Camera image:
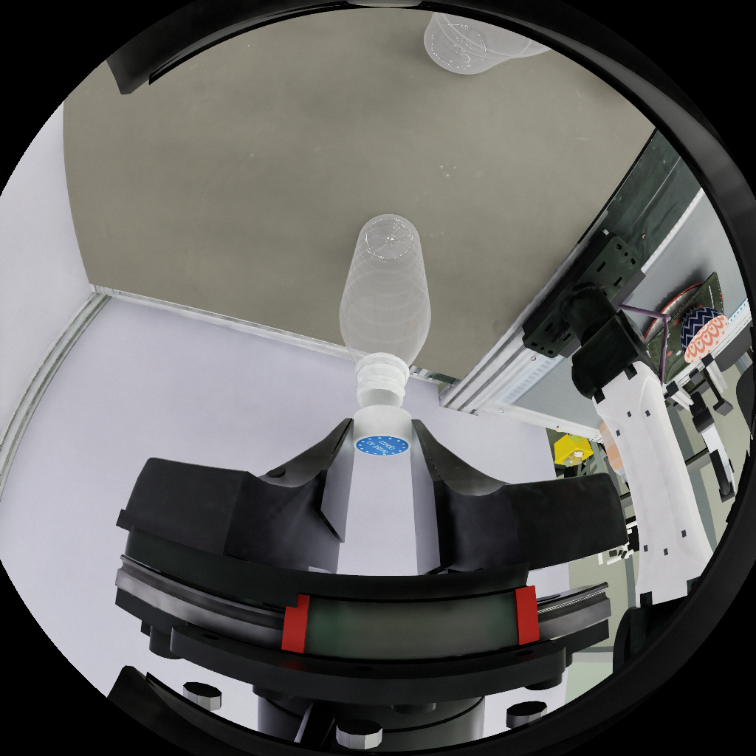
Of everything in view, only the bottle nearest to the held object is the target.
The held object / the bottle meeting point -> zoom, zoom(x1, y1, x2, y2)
zoom(330, 370, 430, 470)
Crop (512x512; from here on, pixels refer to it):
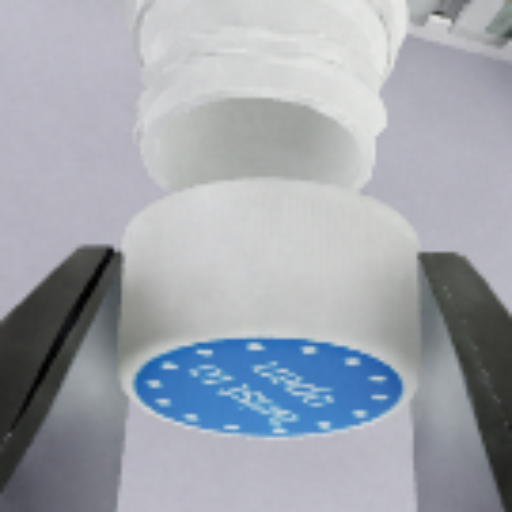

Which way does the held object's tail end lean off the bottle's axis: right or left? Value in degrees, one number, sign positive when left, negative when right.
-2

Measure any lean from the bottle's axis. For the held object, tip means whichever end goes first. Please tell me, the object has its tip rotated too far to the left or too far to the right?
Too far to the left.

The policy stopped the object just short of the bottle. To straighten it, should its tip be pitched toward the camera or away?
Its tip should be pitched away from the camera.

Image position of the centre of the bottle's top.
(257, 160)

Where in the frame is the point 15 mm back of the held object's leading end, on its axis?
(268, 386)

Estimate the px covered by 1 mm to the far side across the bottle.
5.2

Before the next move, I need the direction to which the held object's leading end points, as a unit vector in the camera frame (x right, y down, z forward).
[0.03, -0.81, 0.58]

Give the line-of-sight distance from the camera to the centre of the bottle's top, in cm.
15.8 cm

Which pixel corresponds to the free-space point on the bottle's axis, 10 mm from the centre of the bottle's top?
(252, 240)

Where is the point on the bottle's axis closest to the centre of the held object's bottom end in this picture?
(251, 249)

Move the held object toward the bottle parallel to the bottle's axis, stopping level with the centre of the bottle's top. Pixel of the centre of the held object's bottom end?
(275, 162)
